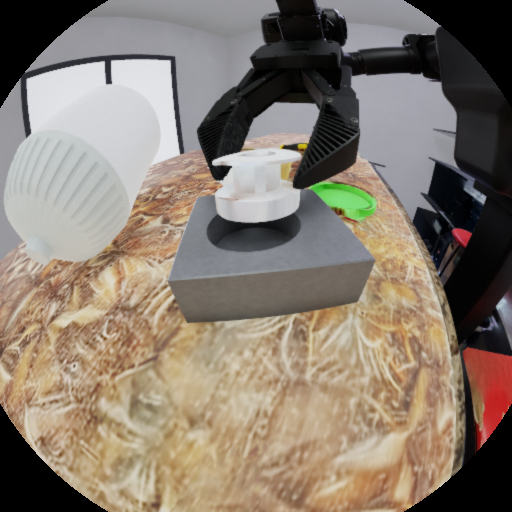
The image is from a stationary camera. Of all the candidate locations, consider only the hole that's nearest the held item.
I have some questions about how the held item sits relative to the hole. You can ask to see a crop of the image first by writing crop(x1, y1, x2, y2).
crop(170, 120, 350, 300)
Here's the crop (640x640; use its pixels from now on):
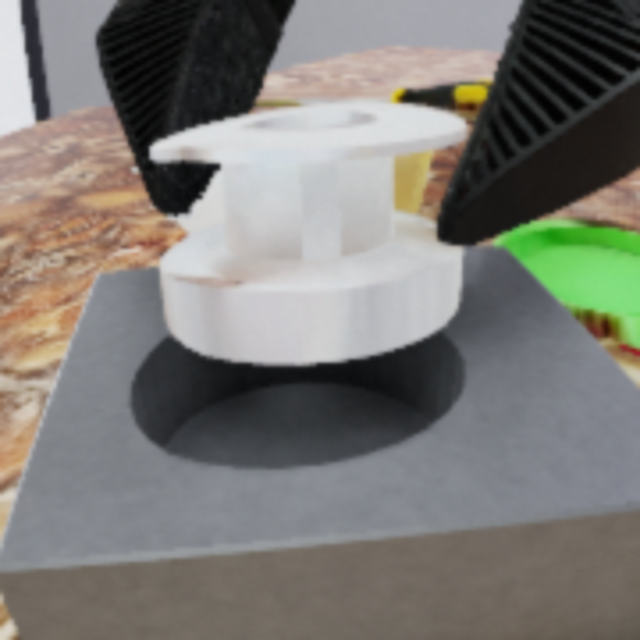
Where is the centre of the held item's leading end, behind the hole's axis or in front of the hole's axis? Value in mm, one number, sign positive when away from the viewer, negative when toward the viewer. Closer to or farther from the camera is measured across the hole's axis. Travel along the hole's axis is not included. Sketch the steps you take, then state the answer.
Leading end at [306, 292], hole at [291, 365]
Gap along the axis ≈ 4.0 mm
Pushed straight in, it lands at [307, 313]
Its miss has a component of 51.0 px away from the viewer
Scale that way ≈ 2.64 px/mm
Offset = 51.0 / 2.64 = 19.3 mm
Answer: 19.3
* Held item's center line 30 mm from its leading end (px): [301, 124]
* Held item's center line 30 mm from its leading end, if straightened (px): [300, 124]
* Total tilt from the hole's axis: 0°
